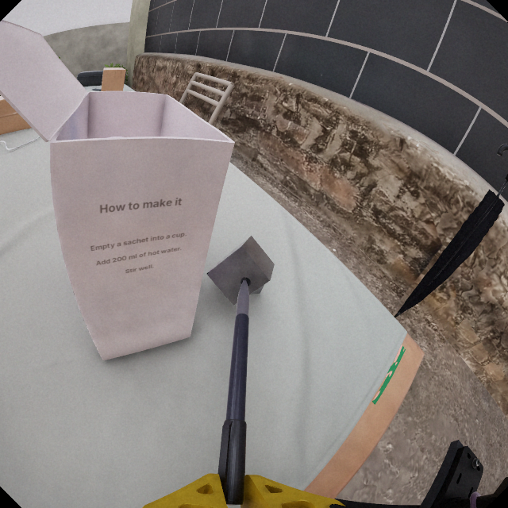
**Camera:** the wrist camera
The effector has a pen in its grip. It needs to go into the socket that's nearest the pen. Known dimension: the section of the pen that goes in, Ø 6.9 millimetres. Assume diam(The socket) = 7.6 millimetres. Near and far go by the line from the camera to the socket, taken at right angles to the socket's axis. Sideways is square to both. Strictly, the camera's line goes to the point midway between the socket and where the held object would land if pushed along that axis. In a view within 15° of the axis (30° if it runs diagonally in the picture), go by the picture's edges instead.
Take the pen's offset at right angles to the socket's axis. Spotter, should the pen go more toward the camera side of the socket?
No
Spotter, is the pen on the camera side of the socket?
Yes
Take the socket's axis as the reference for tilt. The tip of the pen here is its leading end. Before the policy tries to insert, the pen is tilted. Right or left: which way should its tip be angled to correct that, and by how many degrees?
Right, 14 degrees
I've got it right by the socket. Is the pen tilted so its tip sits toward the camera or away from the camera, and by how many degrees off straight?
Tip toward the camera, 11°
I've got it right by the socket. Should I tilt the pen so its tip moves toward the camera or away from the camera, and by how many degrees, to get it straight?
Tip away from the camera, 11°
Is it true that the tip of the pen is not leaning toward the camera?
No
